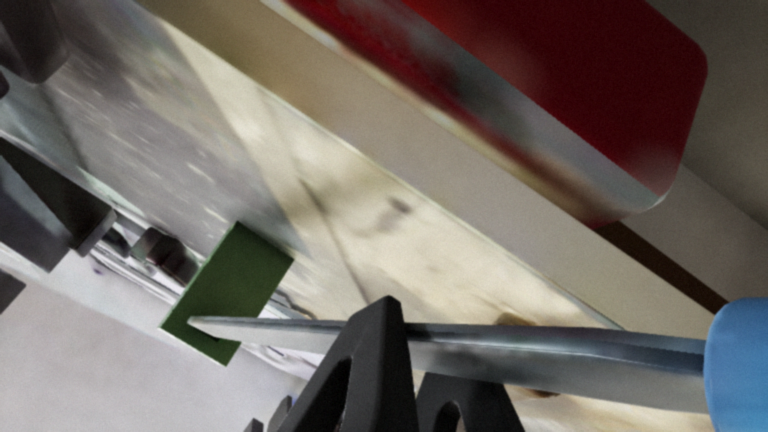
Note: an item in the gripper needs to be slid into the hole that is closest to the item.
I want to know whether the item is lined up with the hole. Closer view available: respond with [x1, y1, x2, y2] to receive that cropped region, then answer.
[150, 260, 250, 360]
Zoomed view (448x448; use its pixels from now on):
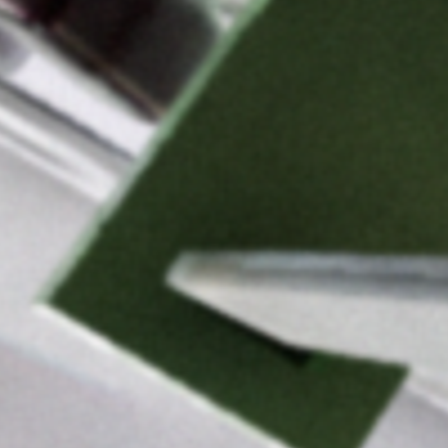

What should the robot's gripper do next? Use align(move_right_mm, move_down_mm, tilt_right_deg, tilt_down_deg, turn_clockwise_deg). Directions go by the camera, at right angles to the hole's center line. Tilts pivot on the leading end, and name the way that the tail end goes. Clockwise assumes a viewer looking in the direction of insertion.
align(4.1, 2.0, -6, -2, 5)

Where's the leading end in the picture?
[239, 298]

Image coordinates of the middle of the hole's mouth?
[265, 315]

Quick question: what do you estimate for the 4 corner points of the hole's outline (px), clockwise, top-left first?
[209, 251], [349, 336], [321, 379], [179, 293]

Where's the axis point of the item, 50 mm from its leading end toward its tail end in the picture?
[357, 311]

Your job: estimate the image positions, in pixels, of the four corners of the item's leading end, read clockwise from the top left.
[182, 248], [314, 315], [295, 348], [162, 281]

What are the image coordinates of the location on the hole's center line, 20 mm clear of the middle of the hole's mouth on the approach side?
[292, 316]

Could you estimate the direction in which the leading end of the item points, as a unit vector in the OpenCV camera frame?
[-0.53, 0.15, 0.83]

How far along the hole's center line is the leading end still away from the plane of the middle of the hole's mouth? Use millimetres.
Hard to tell from nearly end-on: about 0 to 18 mm. A side view would help.

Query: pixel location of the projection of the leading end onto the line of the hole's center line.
[274, 315]

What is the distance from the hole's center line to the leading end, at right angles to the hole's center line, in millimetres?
4.6 mm
